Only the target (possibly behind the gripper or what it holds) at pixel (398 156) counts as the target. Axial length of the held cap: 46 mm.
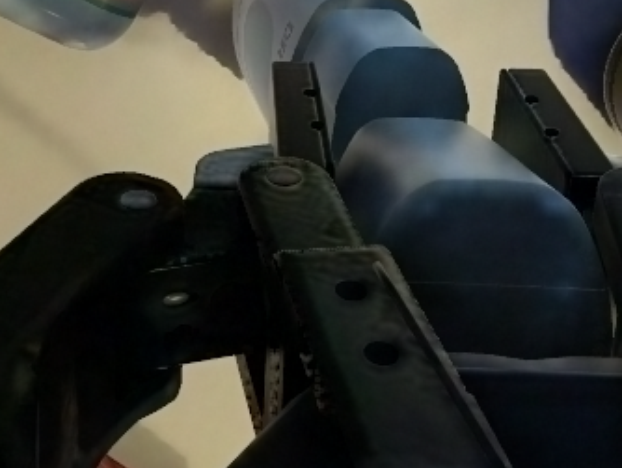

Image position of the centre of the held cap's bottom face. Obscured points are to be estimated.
(412, 259)
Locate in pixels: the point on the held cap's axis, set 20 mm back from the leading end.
(438, 303)
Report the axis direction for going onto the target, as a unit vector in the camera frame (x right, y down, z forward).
[-0.12, -0.24, 0.96]
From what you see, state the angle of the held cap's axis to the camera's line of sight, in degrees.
19.6°
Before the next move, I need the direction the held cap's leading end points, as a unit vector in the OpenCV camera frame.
[0.03, -0.05, 1.00]
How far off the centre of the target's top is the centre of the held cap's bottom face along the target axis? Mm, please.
20.4 mm
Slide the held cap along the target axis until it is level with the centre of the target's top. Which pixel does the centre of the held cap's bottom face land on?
(375, 203)
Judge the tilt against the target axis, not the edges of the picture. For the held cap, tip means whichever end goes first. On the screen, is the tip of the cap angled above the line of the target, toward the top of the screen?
No
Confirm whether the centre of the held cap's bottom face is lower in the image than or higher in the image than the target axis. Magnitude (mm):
lower, 8.8 mm
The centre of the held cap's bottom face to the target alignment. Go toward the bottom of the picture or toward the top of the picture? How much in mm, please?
up, 8.8 mm
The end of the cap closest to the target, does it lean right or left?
It leans right.
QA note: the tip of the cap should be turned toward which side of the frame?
Left
